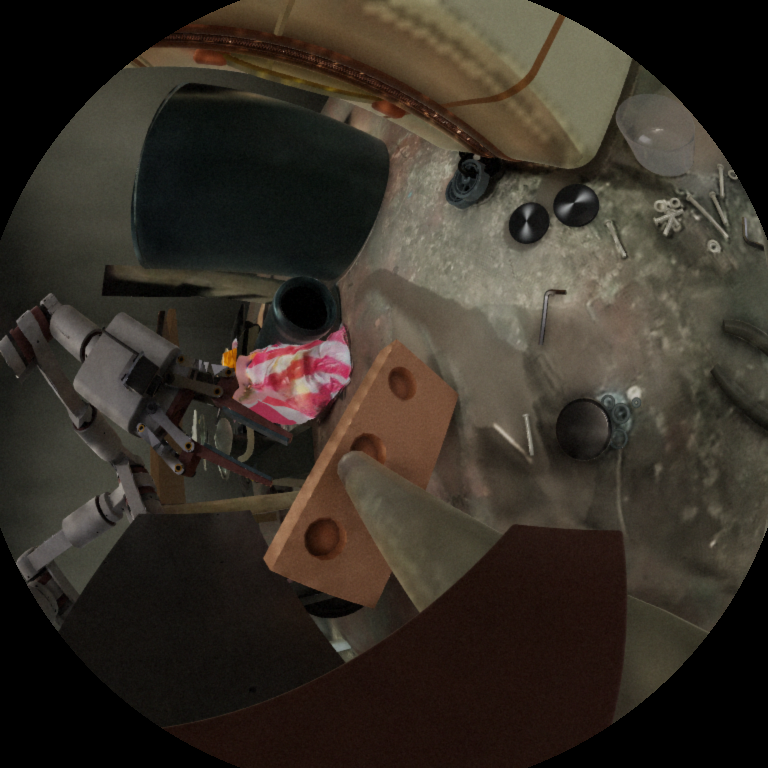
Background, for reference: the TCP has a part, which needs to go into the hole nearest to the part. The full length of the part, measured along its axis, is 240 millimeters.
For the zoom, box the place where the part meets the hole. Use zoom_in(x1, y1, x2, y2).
zoom_in(270, 350, 500, 580)
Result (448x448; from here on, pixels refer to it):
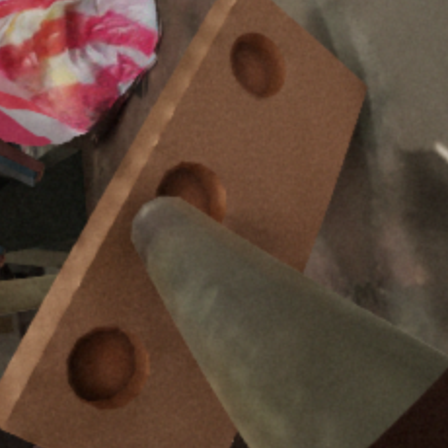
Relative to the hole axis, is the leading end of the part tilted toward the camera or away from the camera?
away
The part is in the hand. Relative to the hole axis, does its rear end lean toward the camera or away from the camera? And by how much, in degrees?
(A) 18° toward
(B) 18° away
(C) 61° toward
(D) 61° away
A
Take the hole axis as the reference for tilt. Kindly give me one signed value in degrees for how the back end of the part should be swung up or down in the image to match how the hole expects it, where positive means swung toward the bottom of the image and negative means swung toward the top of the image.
-13°
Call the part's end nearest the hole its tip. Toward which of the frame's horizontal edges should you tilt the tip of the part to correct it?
Toward the bottom edge
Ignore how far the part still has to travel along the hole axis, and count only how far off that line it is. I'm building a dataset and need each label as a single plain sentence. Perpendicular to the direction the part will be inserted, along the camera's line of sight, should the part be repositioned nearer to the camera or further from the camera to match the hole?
It should be repositioned further from the camera.
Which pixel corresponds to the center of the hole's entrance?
[192, 201]
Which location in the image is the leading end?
[166, 230]
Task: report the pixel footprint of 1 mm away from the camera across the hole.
2.1
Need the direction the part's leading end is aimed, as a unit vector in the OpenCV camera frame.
[-0.27, 0.06, 0.96]
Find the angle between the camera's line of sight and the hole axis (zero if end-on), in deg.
30
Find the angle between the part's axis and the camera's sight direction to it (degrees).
16
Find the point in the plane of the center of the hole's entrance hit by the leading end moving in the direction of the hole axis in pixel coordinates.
[156, 230]
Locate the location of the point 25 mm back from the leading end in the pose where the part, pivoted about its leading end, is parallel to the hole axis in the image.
[199, 227]
